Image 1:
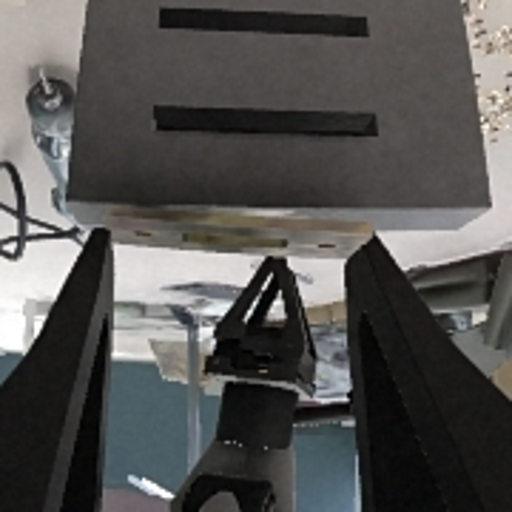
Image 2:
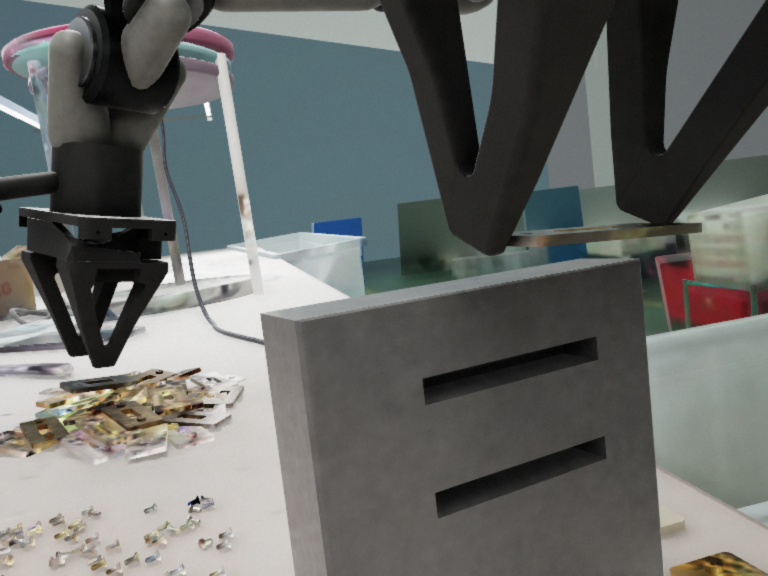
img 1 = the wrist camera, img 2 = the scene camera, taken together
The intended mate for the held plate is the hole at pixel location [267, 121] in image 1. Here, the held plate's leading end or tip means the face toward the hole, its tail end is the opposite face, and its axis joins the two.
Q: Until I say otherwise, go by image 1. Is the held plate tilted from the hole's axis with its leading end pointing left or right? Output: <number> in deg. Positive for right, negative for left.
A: +2
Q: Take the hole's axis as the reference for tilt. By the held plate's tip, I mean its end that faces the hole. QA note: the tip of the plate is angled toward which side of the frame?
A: Right
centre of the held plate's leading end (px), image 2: (553, 233)
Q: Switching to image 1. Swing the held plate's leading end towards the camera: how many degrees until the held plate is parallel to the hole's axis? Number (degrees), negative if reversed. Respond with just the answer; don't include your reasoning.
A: -2
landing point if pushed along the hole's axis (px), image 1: (229, 255)
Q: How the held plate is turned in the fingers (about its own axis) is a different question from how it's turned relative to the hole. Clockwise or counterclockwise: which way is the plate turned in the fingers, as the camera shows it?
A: clockwise
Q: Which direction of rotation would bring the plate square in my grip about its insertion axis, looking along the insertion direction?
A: Counterclockwise
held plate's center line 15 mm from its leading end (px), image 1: (237, 229)
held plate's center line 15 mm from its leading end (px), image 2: (606, 233)
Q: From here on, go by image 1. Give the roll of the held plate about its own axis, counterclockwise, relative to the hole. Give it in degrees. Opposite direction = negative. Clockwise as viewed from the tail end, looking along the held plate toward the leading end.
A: -3
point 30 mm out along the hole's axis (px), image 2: (618, 390)
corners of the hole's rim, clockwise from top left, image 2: (422, 378), (596, 336), (598, 359), (425, 405)
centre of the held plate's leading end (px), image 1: (232, 248)
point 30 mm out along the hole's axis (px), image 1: (287, 59)
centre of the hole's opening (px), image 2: (516, 368)
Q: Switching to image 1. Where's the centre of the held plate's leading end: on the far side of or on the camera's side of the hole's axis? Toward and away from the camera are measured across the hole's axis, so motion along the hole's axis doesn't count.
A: camera's side
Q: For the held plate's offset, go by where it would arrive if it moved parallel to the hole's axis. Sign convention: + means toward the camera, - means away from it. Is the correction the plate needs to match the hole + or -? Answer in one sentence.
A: The correction is -.
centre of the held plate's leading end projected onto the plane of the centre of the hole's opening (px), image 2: (532, 234)
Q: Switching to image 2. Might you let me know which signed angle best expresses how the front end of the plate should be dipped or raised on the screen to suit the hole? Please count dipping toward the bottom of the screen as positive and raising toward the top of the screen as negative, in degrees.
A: +2°
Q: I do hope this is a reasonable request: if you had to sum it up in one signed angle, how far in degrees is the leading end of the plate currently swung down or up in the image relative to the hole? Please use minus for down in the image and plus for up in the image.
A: +2°
